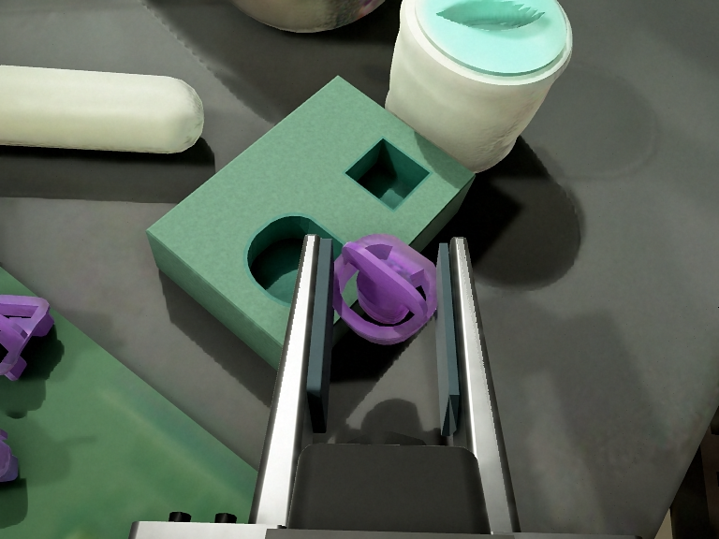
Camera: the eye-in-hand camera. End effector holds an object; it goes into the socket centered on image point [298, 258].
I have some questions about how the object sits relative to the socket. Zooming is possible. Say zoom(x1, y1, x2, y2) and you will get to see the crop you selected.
zoom(120, 120, 510, 510)
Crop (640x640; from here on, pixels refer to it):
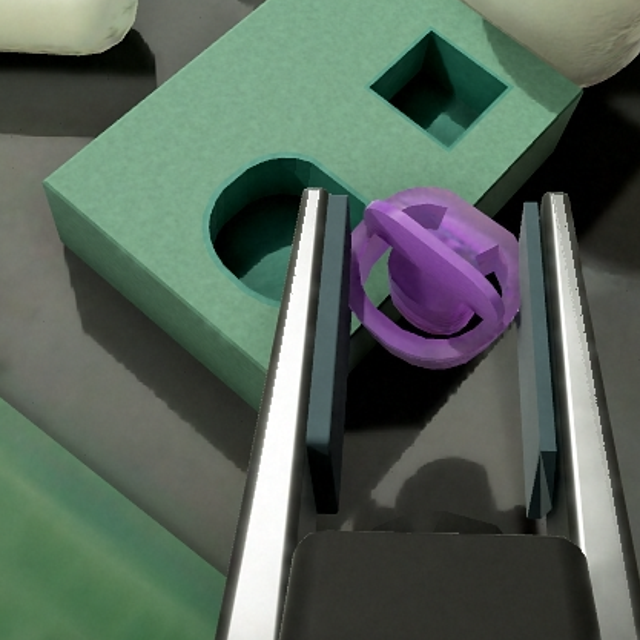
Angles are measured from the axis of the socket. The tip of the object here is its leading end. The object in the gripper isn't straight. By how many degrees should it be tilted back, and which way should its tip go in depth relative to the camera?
6°, tip toward the camera
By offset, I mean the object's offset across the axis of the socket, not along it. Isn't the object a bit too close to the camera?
Yes
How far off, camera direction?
12.5 mm too close to the camera.
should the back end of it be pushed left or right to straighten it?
right
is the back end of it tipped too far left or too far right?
left
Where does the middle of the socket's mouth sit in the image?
(292, 228)
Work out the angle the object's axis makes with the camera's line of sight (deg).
21°
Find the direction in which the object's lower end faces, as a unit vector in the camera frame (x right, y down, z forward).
[0.02, 0.40, 0.92]
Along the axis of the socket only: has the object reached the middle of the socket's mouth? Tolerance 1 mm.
no
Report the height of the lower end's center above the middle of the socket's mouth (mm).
11.8 mm
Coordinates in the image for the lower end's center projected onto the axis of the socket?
(296, 196)
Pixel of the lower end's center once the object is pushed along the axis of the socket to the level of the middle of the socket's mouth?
(421, 322)
